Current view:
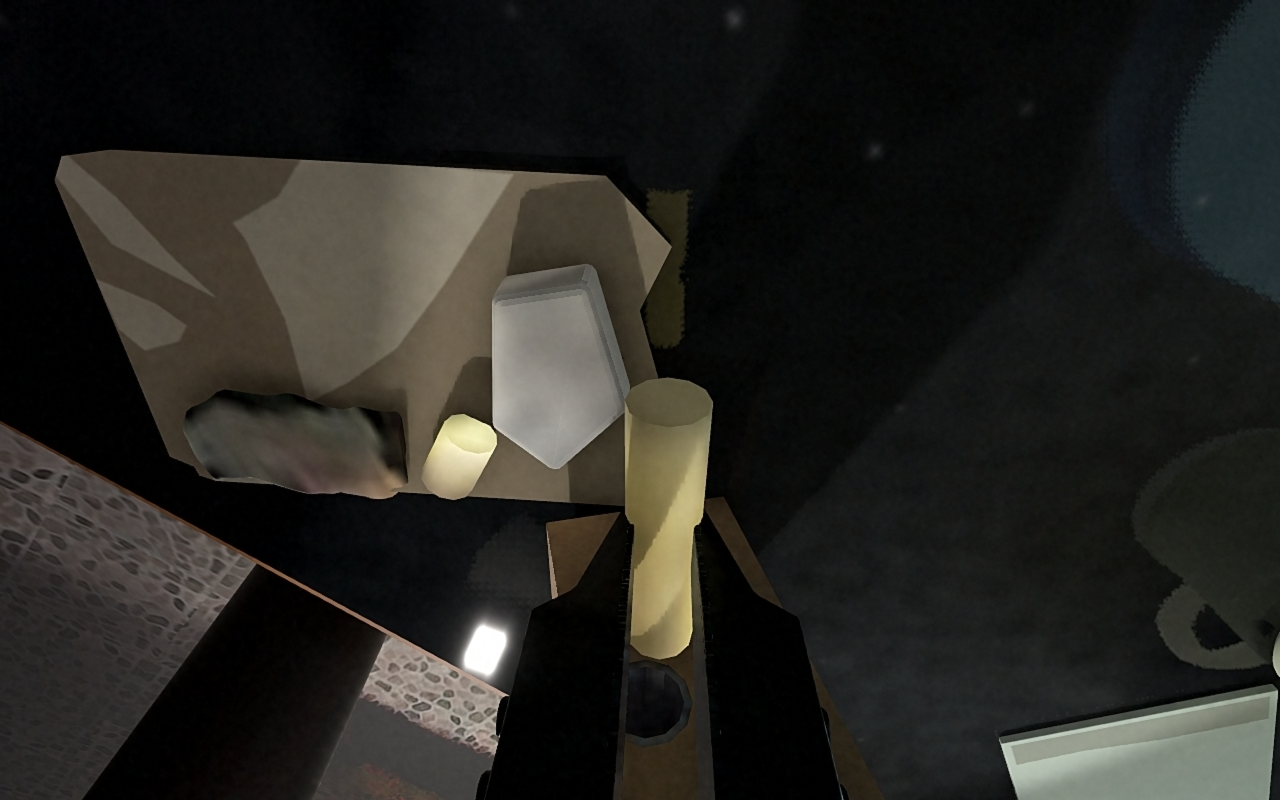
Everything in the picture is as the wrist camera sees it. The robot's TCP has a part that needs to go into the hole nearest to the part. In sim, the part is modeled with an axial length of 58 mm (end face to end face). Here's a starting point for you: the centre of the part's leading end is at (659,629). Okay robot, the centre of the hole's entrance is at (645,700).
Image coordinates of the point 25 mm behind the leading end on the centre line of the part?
(662,546)
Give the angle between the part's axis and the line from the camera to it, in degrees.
35.9
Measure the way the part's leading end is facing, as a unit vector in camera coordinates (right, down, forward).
[-0.01, 0.83, 0.56]
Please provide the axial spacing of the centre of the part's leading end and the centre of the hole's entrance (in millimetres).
20.9
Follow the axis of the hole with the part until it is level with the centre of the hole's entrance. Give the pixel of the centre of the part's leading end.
(655,689)
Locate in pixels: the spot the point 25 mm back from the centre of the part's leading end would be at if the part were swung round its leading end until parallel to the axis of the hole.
(664,543)
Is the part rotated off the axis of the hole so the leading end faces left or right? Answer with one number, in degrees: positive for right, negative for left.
0.6
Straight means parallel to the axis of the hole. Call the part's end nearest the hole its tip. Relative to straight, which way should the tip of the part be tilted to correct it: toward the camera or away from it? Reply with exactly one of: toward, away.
toward
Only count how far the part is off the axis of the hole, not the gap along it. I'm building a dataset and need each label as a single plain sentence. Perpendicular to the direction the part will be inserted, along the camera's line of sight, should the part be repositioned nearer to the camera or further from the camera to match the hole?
It should be repositioned nearer to the camera.
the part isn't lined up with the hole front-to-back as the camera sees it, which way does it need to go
forward, toward the camera
